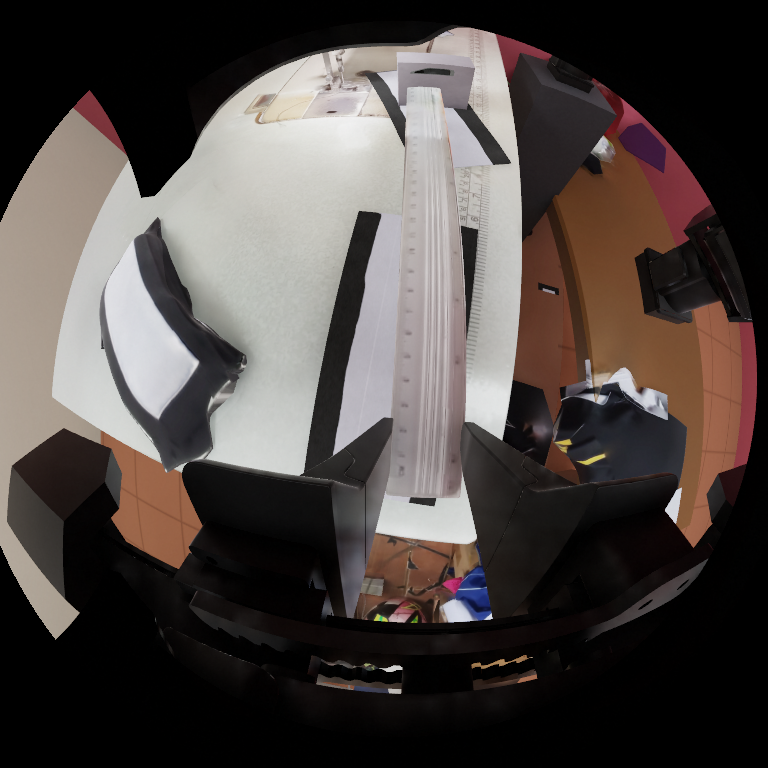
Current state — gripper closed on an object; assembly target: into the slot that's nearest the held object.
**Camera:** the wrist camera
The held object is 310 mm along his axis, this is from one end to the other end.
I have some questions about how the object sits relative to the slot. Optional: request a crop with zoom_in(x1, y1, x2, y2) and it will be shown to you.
zoom_in(390, 50, 490, 150)
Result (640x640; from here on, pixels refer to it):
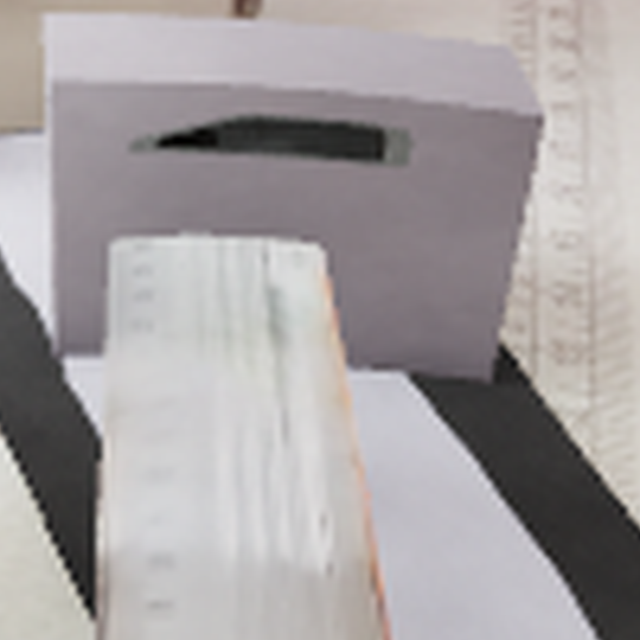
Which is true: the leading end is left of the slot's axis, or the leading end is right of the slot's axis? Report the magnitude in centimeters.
Left, 1.1 cm
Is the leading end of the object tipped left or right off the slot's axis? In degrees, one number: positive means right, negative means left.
1
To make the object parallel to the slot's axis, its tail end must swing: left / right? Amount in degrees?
Right, 1°
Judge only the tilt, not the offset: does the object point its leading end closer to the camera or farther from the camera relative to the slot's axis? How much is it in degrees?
Farther, 7°
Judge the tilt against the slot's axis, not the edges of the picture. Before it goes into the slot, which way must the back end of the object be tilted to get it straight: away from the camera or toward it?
The back end must be tilted 7° away from the camera.
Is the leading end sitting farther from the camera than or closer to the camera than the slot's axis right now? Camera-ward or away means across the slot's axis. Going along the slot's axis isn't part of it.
Farther
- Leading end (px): x=215, y=241
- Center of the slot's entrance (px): x=272, y=136
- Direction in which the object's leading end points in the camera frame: [0.06, -0.99, 0.15]
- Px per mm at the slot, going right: 6.8
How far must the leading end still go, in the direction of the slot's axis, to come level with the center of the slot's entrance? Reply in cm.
Hard to tell from this far: roughly 0.1 to 3.5 cm. A closer look would settle it.
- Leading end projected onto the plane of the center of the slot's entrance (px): x=201, y=159
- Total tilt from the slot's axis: 7°
